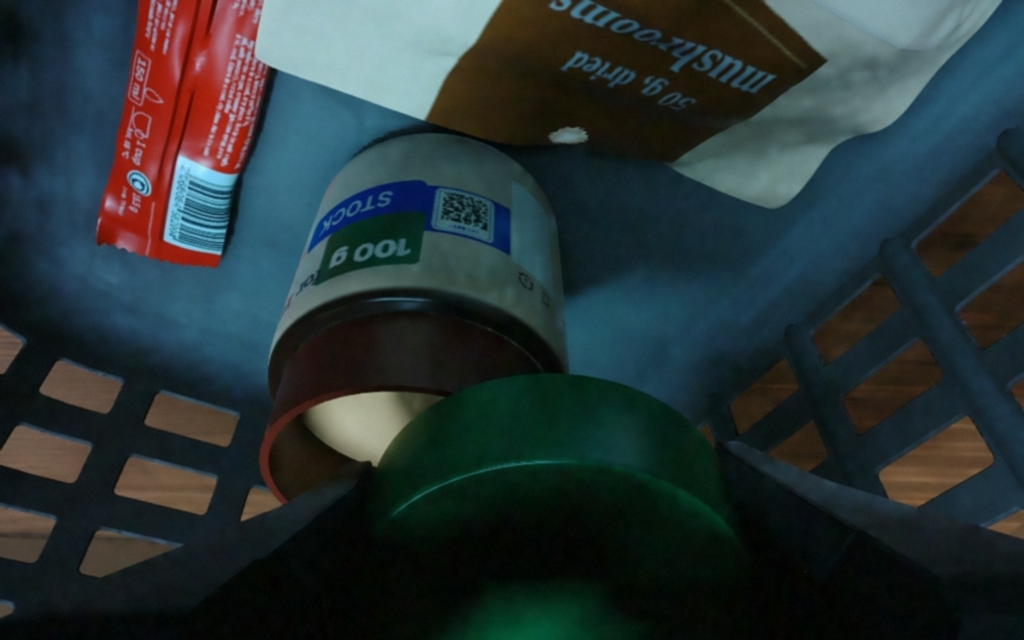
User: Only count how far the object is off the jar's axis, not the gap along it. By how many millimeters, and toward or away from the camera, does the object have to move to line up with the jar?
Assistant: 4.9 mm away from the camera.
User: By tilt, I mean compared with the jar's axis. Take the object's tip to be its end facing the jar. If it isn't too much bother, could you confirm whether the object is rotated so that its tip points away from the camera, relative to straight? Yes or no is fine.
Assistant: Yes
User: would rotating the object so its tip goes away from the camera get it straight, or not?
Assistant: no
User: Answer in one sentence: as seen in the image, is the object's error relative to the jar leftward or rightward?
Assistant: Its error is rightward.
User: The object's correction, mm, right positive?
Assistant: -27.3 mm
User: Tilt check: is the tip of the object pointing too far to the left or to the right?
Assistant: right
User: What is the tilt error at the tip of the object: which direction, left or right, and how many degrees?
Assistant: Right, 2°
